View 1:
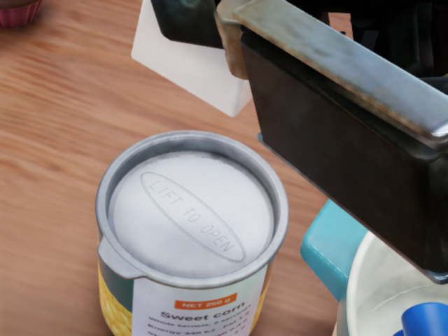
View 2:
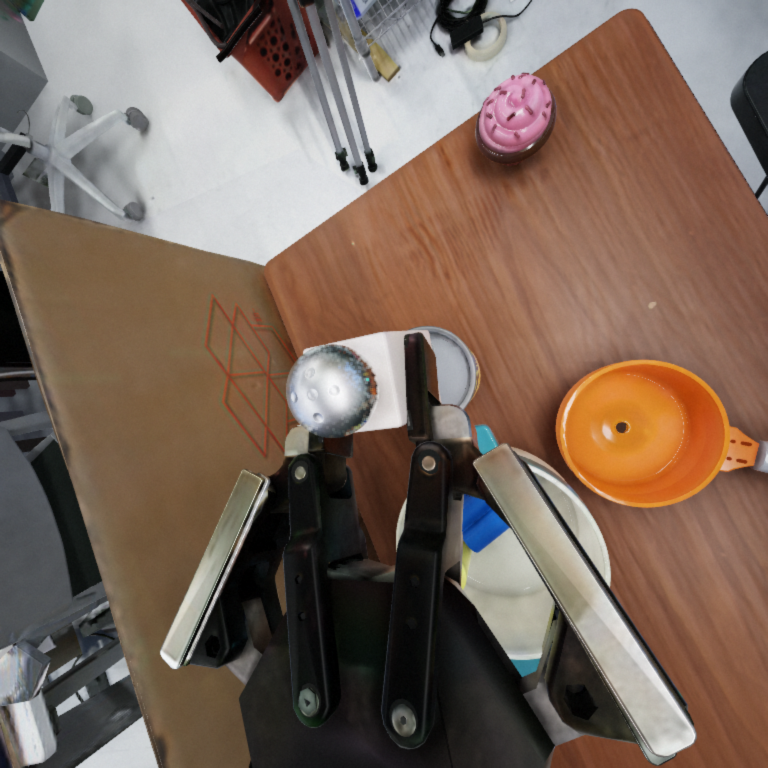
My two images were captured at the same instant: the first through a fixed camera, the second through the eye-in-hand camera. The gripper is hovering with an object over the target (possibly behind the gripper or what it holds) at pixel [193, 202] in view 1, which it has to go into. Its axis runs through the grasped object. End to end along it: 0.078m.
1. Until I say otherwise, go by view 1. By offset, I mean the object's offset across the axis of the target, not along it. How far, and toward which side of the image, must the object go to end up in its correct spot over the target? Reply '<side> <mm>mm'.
left 1.1mm

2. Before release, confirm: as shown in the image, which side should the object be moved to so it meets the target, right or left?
Left

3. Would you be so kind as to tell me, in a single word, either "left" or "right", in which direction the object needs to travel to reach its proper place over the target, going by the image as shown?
left

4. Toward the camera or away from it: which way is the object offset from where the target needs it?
Away

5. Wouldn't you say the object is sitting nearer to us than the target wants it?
No

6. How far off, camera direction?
3.9 mm too far from the camera.

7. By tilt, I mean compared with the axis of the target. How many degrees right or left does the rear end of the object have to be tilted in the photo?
3.6° left.

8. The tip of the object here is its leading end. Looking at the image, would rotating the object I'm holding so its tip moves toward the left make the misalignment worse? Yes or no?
Yes
